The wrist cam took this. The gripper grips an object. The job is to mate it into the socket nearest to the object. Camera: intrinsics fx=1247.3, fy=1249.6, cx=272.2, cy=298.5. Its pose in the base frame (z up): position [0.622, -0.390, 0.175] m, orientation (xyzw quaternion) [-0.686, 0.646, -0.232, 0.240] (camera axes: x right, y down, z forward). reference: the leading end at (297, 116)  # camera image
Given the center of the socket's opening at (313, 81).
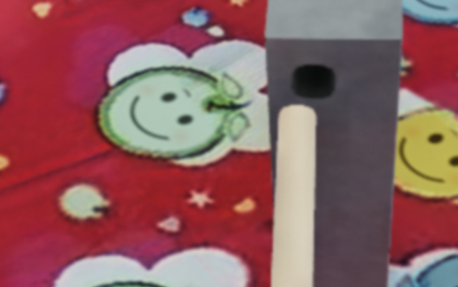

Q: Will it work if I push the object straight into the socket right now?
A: Not yet. Shift the object 2 mm to the right and 3 mm further from the camera. Then slide it straight in.
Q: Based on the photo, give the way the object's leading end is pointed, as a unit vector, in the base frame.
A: [1.00, 0.02, -0.02]
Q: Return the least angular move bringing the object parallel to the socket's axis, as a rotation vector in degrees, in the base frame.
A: [0, -1, -1]
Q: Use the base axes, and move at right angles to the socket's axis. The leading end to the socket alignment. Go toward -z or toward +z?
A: -z
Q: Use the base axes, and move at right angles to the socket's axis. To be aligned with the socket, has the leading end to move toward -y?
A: Yes
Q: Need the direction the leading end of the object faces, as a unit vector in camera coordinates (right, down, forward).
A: [0.04, -0.77, 0.64]
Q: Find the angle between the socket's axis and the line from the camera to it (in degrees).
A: 41
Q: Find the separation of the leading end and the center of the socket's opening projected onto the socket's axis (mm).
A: 10
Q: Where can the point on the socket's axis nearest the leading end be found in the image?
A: (310, 134)
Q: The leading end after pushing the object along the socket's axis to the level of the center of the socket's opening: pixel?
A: (300, 64)
